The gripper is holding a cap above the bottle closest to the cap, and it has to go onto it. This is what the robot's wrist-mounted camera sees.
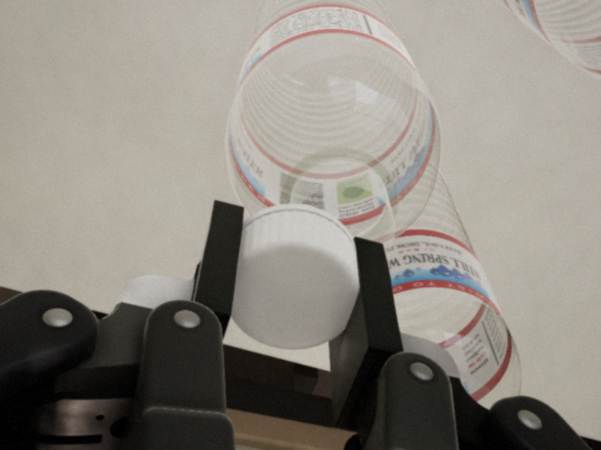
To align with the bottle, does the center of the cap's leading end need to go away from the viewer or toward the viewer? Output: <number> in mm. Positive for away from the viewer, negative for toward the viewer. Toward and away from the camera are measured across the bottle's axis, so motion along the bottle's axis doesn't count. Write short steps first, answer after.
Leading end at (292, 259), bottle at (339, 204)
Gap along the axis ≈ 23.1 mm
Pushed straight on, it lands at (294, 208)
Its miss has a component of 3.1 px away from the viewer
Scale that way ≈ 3.49 px/mm
Offset = 3.1 / 3.49 = 0.9 mm
=> -0.9
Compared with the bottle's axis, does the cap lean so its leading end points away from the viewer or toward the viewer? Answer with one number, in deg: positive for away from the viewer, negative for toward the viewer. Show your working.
Leading end at (292, 259)
10 mm back along its center line: (292, 285)
If it were straight, that would be at (292, 285)
The difference has a component of 0.2 px away from the viewer
At about 3.92 px/mm, that's 0.2 / 3.92 = 0.1 mm
Its tail end leans asin(0.1 / 10) = 1° that way, so its leading end points toward the viewer
=> -1
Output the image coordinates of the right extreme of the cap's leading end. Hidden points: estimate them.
(356, 257)
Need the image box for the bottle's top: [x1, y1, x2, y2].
[279, 149, 398, 253]
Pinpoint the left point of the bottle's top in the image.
(279, 206)
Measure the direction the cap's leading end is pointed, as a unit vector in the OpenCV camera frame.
[0.00, -0.51, 0.86]
